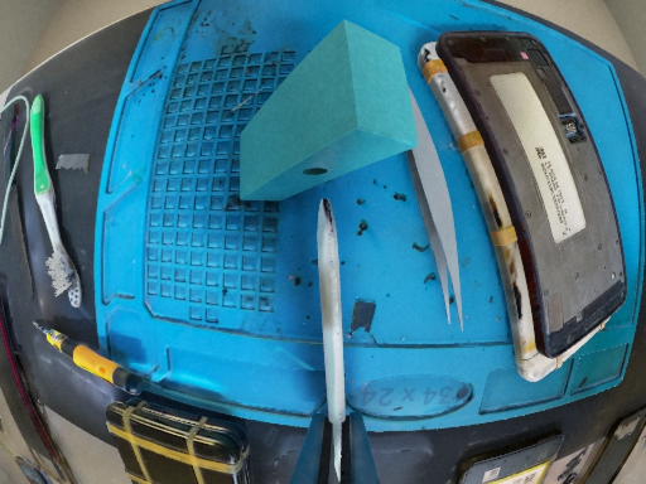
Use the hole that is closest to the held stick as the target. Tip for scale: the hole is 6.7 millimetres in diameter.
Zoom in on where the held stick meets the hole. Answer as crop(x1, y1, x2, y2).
crop(280, 160, 420, 300)
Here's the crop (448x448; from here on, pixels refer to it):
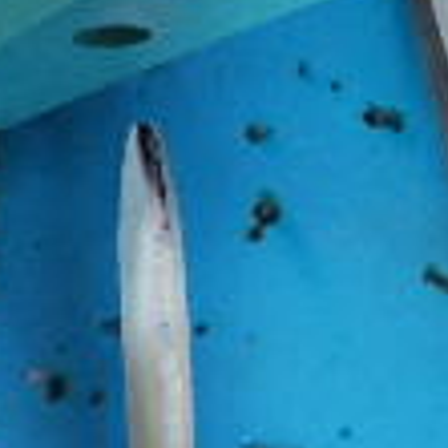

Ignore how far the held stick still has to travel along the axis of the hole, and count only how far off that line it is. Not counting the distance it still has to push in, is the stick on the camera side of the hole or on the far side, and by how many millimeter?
On the far side, 9 mm.

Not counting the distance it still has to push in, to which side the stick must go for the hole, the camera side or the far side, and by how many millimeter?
To the camera side, 9 mm.

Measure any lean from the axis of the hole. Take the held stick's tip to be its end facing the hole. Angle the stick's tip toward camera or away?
away

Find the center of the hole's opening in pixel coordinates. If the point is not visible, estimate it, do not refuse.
(112, 37)

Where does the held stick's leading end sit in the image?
(143, 123)

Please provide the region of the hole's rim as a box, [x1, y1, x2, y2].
[71, 25, 152, 47]

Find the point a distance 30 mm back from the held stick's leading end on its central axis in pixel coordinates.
(161, 443)

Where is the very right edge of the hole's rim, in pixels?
(153, 34)

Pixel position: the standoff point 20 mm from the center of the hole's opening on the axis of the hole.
(126, 280)

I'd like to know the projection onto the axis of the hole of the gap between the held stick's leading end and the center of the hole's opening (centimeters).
0.6 cm

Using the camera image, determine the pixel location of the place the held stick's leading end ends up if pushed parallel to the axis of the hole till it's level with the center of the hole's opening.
(139, 61)
